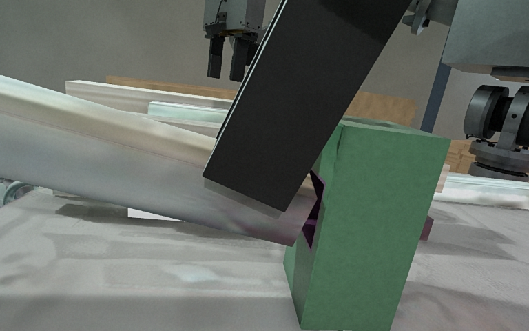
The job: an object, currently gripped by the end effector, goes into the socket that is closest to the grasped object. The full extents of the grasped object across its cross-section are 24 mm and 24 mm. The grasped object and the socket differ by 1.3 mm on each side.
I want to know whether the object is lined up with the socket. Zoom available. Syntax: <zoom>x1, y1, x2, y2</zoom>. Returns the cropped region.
<zoom>50, 51, 330, 331</zoom>
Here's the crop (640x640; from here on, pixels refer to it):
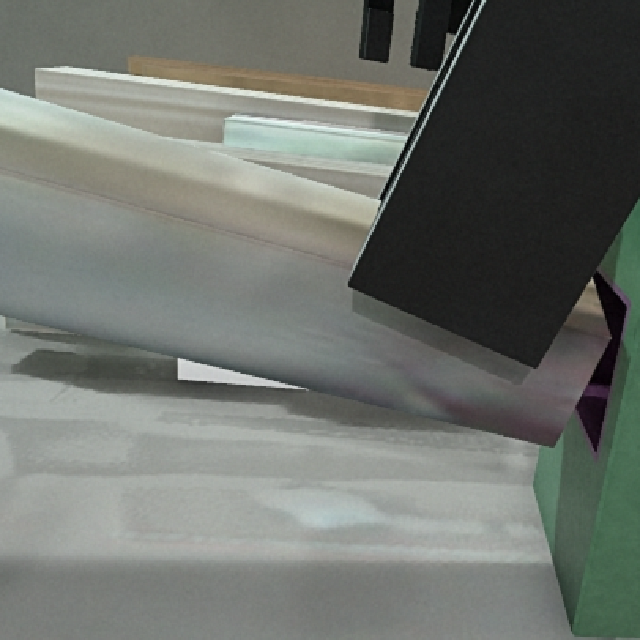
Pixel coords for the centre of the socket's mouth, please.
(591, 349)
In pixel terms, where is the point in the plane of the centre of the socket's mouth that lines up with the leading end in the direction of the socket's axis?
(596, 353)
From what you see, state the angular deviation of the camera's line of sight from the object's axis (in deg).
71 degrees
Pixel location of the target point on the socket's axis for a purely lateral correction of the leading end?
(567, 346)
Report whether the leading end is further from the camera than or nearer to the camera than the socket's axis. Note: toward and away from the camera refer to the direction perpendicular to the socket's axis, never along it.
Nearer
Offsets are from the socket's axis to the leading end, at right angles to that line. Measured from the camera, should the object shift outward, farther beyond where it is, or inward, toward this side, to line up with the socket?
Outward
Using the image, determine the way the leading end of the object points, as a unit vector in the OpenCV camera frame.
[0.95, 0.27, 0.18]
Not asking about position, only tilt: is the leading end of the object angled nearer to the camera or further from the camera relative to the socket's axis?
Further
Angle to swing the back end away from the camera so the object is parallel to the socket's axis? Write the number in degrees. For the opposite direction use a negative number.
4
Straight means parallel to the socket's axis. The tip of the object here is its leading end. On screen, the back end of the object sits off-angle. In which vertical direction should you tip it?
Down
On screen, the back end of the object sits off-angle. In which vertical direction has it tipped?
Up
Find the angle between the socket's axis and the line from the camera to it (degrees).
73 degrees
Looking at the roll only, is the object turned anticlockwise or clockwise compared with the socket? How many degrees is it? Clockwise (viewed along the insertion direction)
Clockwise, 13 degrees
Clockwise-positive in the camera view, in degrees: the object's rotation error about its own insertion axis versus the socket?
13°
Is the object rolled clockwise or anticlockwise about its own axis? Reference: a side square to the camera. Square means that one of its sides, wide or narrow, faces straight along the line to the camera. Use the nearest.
Clockwise
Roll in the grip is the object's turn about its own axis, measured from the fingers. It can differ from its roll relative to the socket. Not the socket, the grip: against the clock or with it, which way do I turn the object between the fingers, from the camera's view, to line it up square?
against
